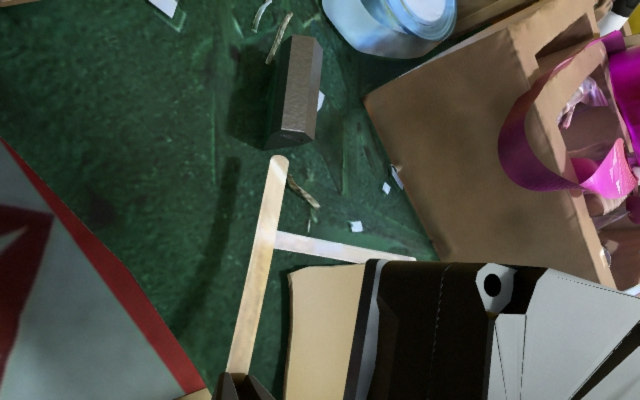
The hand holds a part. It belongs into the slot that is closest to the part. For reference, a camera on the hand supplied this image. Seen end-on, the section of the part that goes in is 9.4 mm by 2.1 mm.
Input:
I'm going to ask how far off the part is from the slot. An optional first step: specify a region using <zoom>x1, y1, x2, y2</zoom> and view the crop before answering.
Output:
<zoom>210, 100, 350, 240</zoom>
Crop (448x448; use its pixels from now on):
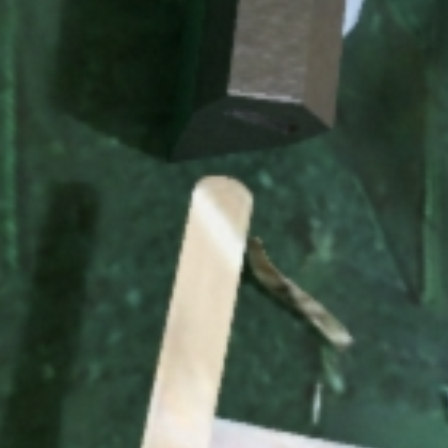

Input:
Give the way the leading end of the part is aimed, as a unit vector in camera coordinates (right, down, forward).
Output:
[0.17, -0.95, 0.26]

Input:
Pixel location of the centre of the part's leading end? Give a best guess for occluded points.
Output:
[226, 179]

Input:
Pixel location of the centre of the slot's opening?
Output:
[262, 120]

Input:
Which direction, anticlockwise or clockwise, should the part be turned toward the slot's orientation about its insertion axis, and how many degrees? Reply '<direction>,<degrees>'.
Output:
clockwise,23

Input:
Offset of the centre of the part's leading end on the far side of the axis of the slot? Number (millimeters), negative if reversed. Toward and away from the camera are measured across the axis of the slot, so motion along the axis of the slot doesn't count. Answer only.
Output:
-1

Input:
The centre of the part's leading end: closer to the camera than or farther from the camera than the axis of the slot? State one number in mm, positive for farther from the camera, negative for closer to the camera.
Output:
-1

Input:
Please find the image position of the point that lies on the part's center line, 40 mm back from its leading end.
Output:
[171, 441]

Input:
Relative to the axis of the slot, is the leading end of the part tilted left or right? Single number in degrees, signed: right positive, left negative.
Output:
+5

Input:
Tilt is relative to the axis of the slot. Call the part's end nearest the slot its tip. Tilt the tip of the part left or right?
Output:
Left

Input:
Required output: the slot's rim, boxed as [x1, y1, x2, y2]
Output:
[222, 106, 302, 134]

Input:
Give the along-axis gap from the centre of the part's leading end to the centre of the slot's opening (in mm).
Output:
10 mm

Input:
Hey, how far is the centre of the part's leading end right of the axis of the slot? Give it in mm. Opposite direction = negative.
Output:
-4

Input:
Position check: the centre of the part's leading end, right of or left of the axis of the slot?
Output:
left

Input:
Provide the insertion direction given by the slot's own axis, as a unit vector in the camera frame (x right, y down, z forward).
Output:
[0.09, -0.98, 0.20]

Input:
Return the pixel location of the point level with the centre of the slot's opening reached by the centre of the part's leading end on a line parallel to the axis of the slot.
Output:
[234, 113]

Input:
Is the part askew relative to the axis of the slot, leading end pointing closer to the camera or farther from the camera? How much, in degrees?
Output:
farther, 3°

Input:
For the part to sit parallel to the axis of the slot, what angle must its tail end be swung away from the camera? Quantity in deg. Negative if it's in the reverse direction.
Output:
+3

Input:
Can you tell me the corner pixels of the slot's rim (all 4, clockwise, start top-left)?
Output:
[222, 113], [237, 106], [302, 127], [287, 134]

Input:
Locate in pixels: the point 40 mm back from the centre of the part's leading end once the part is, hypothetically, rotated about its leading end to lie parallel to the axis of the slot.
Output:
[194, 447]

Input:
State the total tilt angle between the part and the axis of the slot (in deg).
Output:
6°
